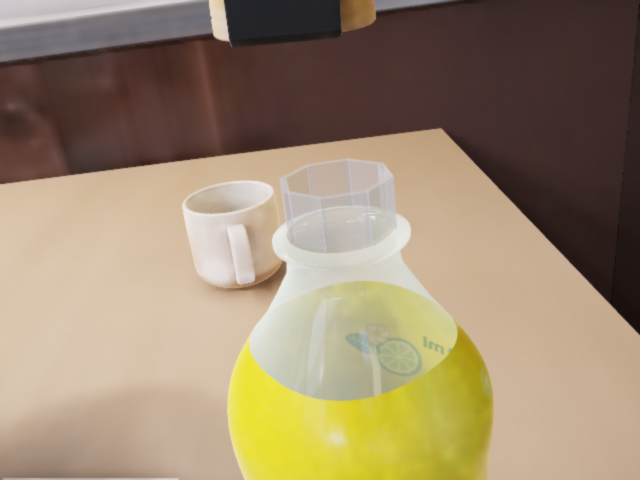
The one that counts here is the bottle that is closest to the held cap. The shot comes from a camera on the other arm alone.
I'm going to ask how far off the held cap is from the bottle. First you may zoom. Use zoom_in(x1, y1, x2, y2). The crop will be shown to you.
zoom_in(200, 0, 520, 320)
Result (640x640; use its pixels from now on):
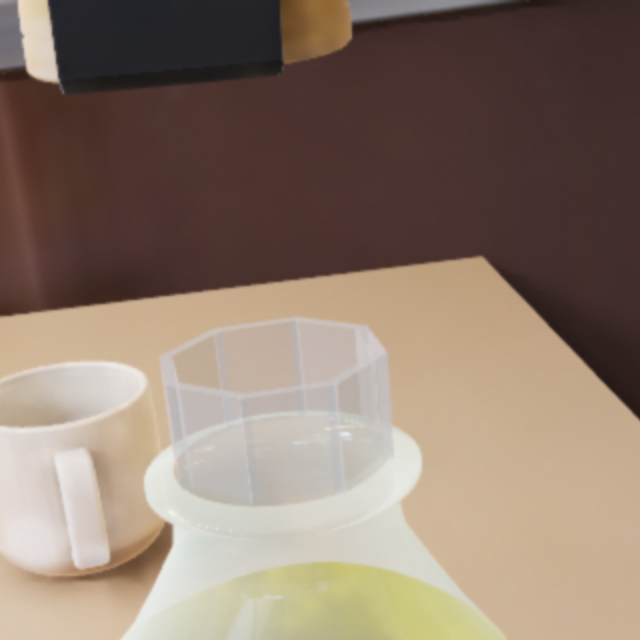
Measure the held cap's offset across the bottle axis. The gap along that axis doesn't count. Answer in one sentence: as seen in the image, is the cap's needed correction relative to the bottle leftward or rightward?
Its needed correction is rightward.
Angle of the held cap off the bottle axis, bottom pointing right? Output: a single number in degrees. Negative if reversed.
-1
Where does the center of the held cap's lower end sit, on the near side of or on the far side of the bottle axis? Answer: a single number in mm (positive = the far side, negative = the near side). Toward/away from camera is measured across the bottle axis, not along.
-4
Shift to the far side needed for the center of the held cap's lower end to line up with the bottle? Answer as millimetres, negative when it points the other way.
4
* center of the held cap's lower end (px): (190, 57)
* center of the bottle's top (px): (270, 354)
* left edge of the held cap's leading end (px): (29, 74)
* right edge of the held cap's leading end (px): (351, 40)
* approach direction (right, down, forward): [0.11, 0.90, 0.42]
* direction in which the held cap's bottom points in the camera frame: [0.09, 0.90, 0.42]
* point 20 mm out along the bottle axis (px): (251, 173)
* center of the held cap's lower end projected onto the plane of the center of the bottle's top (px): (228, 370)
